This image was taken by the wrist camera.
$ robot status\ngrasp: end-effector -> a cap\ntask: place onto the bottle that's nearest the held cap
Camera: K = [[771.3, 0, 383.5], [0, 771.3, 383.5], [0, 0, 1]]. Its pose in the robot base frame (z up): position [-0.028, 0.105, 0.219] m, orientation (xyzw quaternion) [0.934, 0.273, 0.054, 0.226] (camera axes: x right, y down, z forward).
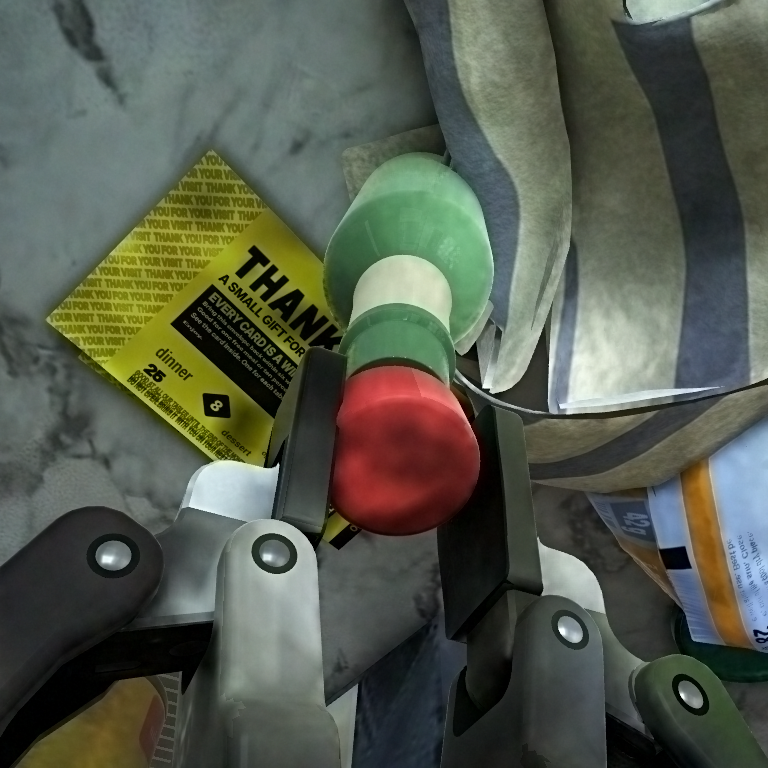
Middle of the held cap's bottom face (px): (391, 434)
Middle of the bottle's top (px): (394, 407)
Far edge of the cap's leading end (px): (390, 501)
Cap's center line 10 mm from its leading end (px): (398, 461)
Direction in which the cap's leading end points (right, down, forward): [-0.09, -0.37, 0.92]
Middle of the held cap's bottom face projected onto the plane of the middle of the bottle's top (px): (392, 406)
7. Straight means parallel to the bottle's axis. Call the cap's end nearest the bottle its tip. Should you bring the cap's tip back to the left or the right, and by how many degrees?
The right, 6.6°
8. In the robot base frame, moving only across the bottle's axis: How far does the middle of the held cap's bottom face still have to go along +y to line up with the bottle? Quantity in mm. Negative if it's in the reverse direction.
-0.1
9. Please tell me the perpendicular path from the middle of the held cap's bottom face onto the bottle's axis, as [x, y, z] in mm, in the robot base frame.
[0.4, -0.1, 0.0]
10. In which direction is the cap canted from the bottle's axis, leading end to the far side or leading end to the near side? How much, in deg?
Far side, 5.1°
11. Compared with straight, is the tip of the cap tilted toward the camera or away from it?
The tip is tilted 5.1° away from the camera.
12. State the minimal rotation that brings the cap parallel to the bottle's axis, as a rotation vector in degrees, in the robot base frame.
[8, -3, 0]
